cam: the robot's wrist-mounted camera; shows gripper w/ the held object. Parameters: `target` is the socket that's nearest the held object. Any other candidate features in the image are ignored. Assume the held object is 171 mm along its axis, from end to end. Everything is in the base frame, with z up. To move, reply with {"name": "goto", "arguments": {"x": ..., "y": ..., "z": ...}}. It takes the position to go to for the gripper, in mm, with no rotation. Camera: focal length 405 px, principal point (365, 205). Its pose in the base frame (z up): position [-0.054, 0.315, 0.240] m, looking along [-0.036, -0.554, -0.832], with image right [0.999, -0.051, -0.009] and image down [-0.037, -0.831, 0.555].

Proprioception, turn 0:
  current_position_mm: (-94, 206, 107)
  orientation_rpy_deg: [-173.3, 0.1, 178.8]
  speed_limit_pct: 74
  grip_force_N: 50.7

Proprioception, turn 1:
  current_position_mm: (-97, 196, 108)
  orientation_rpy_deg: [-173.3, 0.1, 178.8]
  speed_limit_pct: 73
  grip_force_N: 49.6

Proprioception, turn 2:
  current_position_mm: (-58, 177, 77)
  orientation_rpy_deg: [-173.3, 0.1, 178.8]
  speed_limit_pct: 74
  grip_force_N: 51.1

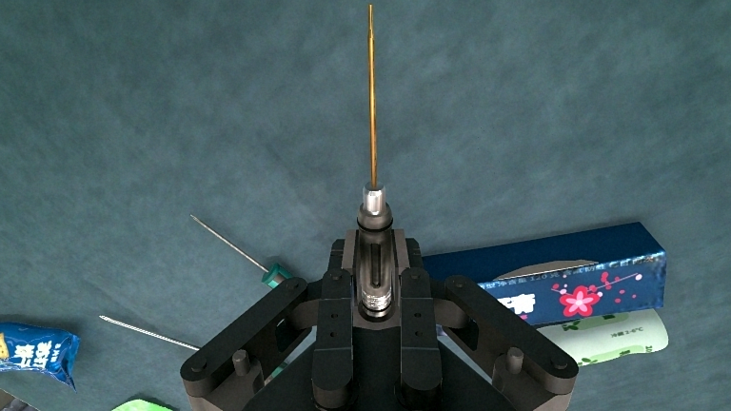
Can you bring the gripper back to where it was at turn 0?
{"name": "goto", "arguments": {"x": -94, "y": 206, "z": 107}}

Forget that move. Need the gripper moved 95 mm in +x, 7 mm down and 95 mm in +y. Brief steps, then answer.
Now at (-58, 177, 77)
Move by (95, 95, -7)
x: -58 + 95 = 37
y: 177 + 95 = 272
z: 77 - 7 = 70
Final answer: {"name": "goto", "arguments": {"x": 37, "y": 272, "z": 70}}
